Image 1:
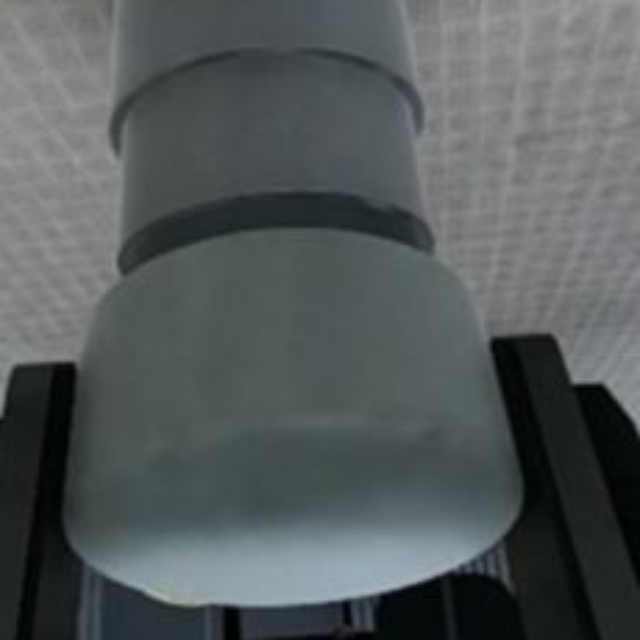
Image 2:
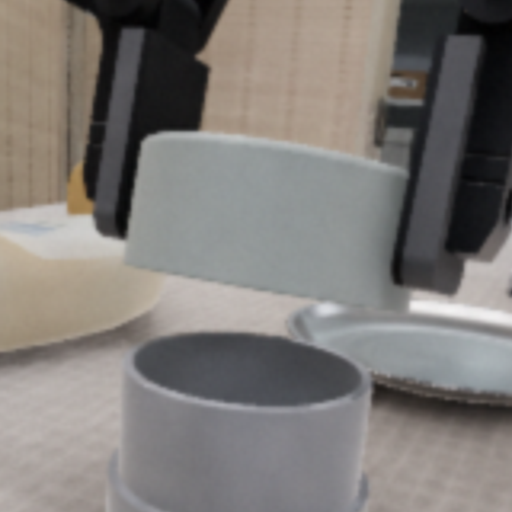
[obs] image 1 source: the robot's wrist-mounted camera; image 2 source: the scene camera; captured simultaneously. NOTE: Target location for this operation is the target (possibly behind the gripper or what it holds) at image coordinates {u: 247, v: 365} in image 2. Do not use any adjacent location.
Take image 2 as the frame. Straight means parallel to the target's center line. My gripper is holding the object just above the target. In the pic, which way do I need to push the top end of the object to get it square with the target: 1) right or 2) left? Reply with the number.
2

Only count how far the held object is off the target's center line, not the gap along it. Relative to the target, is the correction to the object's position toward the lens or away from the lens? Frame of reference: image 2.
Toward the lens

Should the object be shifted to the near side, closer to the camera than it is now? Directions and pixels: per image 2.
Yes

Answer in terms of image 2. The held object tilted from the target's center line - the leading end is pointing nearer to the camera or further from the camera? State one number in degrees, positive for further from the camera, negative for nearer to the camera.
-11

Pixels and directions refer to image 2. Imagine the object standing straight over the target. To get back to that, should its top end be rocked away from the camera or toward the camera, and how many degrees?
Toward the camera, 11 degrees.
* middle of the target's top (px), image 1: (276, 262)
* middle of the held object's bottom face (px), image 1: (282, 347)
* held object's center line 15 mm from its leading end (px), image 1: (290, 464)
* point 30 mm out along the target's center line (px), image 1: (292, 495)
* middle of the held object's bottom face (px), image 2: (264, 288)
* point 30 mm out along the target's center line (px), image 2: (261, 197)
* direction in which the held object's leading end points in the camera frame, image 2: [-0.17, 0.98, 0.10]
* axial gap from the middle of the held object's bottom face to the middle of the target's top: 13.4 mm
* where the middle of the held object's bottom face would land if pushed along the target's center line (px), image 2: (258, 359)
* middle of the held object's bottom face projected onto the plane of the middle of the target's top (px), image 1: (275, 249)
